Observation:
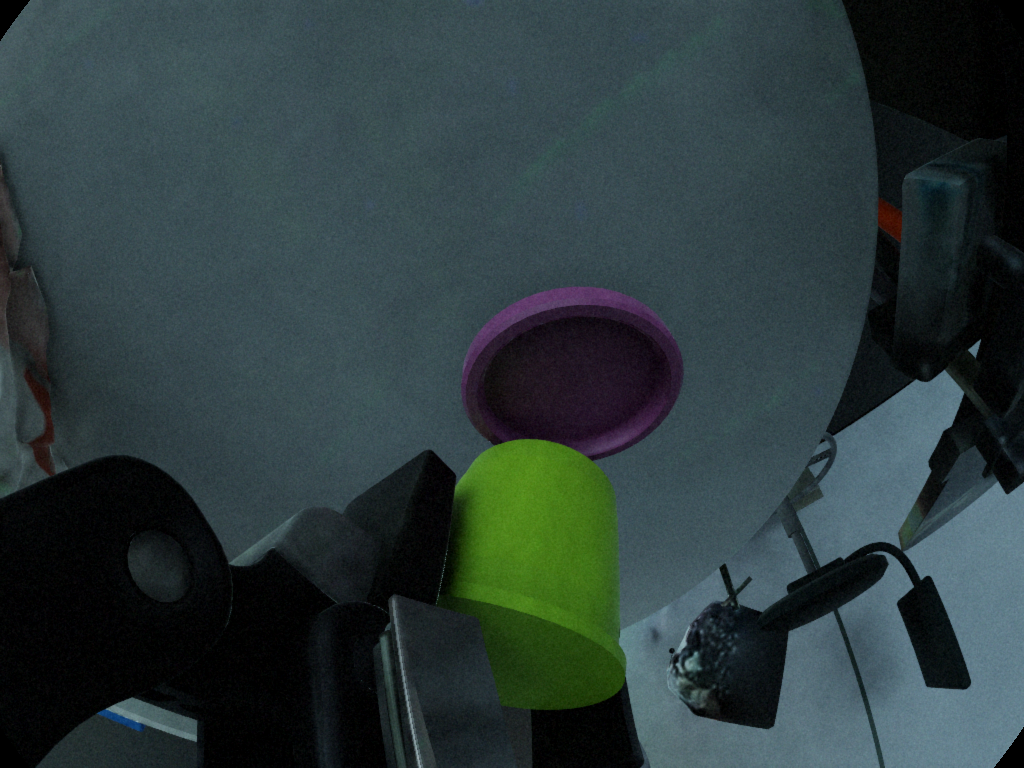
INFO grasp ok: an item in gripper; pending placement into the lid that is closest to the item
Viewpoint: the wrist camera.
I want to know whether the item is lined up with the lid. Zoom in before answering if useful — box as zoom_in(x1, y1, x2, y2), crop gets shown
zoom_in(250, 250, 760, 760)
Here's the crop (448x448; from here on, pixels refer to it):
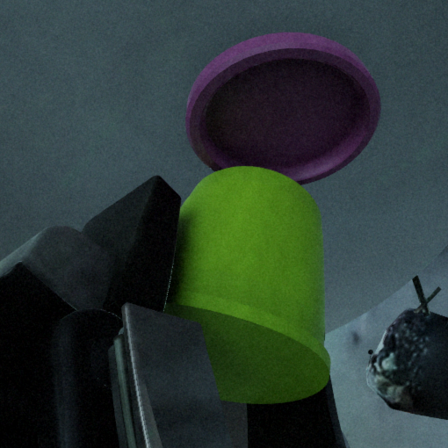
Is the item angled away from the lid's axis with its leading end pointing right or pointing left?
Right
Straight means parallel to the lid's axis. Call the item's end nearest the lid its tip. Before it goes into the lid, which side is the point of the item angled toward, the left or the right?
It's angled toward the right.
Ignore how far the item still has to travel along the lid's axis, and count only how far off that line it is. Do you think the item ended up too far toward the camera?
No
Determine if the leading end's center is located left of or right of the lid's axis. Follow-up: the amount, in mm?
12.8 mm left
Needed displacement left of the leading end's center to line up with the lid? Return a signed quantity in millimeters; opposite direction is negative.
-12.8
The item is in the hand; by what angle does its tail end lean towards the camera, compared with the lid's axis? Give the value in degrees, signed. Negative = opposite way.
16
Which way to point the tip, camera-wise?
Toward the camera.
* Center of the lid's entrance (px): (288, 129)
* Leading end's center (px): (255, 216)
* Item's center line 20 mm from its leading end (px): (243, 271)
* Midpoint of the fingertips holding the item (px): (217, 281)
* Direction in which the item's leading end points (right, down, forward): [0.20, -0.47, 0.86]
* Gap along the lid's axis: 8.0 mm
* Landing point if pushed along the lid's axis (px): (252, 193)
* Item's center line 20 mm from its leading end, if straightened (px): (264, 280)
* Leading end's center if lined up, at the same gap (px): (294, 152)
